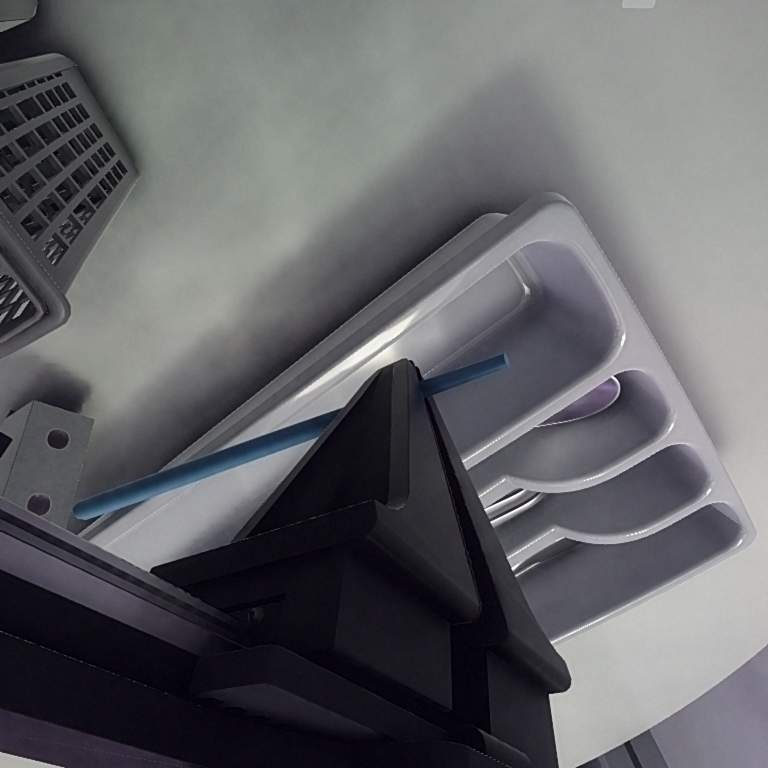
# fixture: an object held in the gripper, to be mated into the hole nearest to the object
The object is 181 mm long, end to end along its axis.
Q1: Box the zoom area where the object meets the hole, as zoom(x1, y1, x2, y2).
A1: zoom(0, 460, 140, 600)
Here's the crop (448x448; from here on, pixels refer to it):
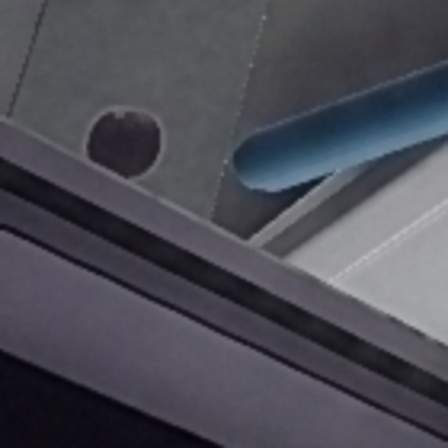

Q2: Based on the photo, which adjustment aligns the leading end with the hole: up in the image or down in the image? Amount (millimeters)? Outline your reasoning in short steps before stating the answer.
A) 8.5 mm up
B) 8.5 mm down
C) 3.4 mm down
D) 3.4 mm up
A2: Leading end at x=262, y=162, hole at x=124, y=143
Gap along the axis ≈ 35.6 mm
Pushed straight in, it lands at x=142, y=204
Its miss has a component of 63.0 px down in the image
Scale that way ≈ 7.41 px/mm
Offset = 63.0 / 7.41 = 8.5 mm
Final answer: A

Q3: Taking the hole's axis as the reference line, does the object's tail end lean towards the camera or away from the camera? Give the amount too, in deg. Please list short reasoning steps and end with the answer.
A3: Leading end at x=262, y=162
30 mm back along its center line: x=407, y=111
If it were straight, that would be at x=383, y=120
The difference has a component of 27.1 px away from the camera
At about 8.63 px/mm, that's 27.1 / 8.63 = 3.1 mm
Its tail end leans asin(3.1 / 30) = 6° that way, so its leading end points towards the camera
Final answer: Away, 6°
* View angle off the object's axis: 31°
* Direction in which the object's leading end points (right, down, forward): [-0.82, 0.31, 0.48]
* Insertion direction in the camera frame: [-0.77, 0.29, 0.57]
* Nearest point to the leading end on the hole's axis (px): x=243, y=96
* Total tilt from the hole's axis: 6°
